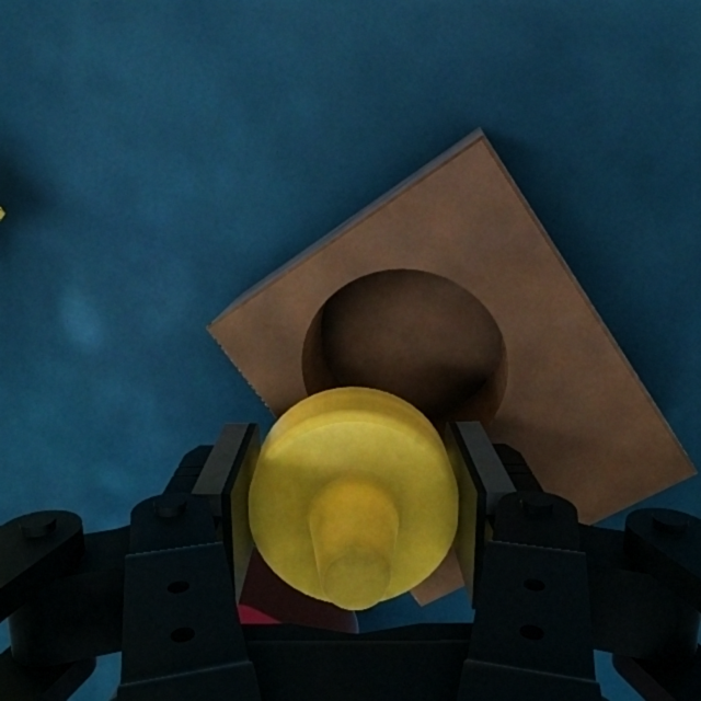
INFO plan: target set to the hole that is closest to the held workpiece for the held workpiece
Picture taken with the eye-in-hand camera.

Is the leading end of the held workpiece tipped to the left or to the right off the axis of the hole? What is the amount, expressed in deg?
7° left
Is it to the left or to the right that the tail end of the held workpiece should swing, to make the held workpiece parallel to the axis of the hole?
left
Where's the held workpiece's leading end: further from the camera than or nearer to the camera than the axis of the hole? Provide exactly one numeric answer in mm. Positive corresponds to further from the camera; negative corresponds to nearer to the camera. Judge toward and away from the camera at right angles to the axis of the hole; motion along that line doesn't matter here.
22.0
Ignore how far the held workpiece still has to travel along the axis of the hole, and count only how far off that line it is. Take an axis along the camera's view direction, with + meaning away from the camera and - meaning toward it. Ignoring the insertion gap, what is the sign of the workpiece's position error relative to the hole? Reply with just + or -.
+
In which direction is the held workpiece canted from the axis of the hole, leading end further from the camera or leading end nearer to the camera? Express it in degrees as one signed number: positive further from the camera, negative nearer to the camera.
7
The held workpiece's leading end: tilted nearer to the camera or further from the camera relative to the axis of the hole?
further
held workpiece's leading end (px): x=353, y=478
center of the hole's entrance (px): x=402, y=369
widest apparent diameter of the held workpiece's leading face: 193 px
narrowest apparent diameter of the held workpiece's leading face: 177 px
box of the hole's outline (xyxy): [301, 269, 508, 461]
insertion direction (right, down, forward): [0.14, -0.34, 0.93]
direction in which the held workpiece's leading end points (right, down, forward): [0.00, -0.25, 0.97]
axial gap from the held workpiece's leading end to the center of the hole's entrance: 12.1 mm
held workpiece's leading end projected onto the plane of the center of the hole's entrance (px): x=360, y=451
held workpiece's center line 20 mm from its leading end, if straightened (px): x=338, y=532
